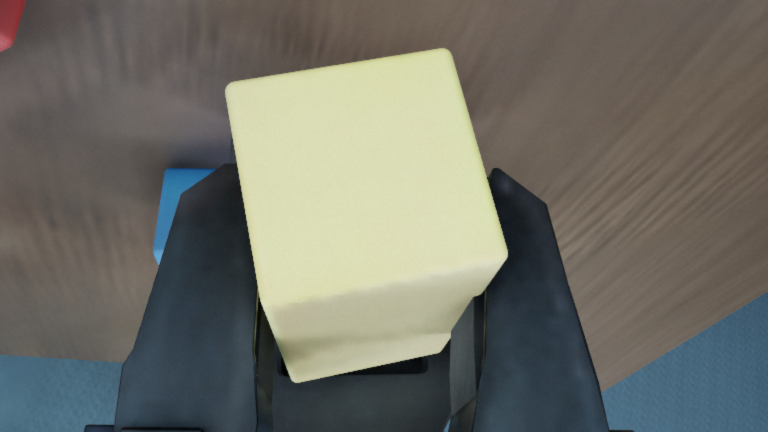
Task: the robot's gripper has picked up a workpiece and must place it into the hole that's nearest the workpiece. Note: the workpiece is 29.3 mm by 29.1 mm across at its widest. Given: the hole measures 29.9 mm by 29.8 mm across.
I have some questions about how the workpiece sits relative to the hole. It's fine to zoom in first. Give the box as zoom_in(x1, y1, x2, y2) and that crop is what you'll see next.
zoom_in(140, 92, 480, 432)
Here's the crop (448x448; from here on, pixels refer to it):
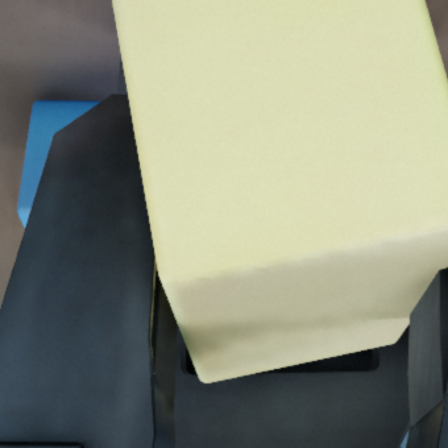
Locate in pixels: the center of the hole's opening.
(279, 272)
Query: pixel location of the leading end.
(280, 266)
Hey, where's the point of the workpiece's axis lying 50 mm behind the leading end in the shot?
(290, 144)
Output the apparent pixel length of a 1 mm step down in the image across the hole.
6.6
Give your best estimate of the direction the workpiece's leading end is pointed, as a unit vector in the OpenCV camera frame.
[-0.06, 0.34, 0.94]
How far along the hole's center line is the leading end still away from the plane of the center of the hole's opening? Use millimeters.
Hard to tell from nearly end-on: about 3 to 19 mm. A side view would help.
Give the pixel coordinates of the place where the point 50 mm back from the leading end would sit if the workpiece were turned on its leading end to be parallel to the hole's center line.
(286, 214)
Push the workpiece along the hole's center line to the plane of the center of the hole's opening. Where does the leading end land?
(280, 270)
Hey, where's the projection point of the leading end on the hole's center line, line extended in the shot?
(279, 269)
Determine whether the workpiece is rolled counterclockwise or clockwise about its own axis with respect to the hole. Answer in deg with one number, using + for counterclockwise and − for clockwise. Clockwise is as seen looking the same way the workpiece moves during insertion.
11
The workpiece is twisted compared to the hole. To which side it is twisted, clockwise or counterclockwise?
Counterclockwise
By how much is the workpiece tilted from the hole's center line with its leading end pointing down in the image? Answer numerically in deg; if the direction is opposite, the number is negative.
8
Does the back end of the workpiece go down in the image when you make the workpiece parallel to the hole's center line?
yes
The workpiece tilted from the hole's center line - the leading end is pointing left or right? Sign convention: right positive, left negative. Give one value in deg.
0
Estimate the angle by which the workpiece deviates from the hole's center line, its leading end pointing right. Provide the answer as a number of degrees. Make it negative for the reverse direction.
0
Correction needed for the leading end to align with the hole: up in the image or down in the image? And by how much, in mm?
down, 0.4 mm
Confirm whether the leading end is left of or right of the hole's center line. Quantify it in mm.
right, 0.1 mm
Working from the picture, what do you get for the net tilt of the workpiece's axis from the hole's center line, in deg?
8°
